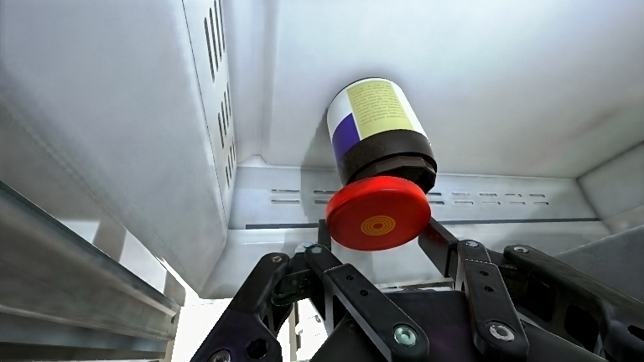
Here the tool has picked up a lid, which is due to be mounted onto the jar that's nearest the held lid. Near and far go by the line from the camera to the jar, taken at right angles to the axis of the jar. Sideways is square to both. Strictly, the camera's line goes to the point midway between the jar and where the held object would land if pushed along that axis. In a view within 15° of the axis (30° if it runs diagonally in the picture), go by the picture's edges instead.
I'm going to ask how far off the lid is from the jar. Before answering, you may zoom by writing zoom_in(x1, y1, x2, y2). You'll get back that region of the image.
zoom_in(270, 90, 500, 320)
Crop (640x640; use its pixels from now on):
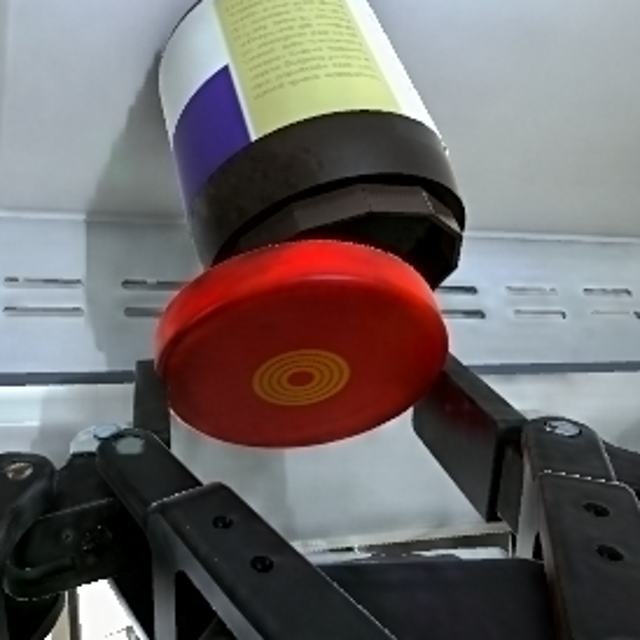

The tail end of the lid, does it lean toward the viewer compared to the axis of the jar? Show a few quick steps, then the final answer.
If it were straight, the lid would be seen about 65° from end-on
It's seen about 53° from end-on
Its tail end leans 65 - 53 = 12° toward the viewer, so its leading end points away from the viewer
So: Yes

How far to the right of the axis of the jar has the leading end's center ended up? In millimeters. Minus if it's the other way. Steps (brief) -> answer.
Leading end at (291,339), jar at (343,284)
Gap along the axis ≈ 13.2 mm
Pushed straight on, it lands at (278,291)
Its miss has a component of 64.1 px to the left
Scale that way ≈ 4.2 px/mm
Offset = 64.1 / 4.2 = 15.3 mm
So: -15.3

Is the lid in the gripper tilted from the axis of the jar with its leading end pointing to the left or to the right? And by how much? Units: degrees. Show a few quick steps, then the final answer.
Leading end at (291,339)
10 mm back along its center line: (299,375)
If it were straight, that would be at (302,378)
The difference has a component of 1.4 px to the left
At about 4.57 px/mm, that's 1.4 / 4.57 = 0.3 mm
Its tail end leans asin(0.3 / 10) = 2° that way, so its leading end points to the right
So: Right, 2 degrees
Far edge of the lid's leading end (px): (317,409)
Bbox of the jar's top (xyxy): [229, 211, 463, 339]
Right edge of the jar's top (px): (464,250)
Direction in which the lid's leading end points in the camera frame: [-0.02, -0.70, 0.72]
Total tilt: 12 degrees
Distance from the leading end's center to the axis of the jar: 16.2 mm
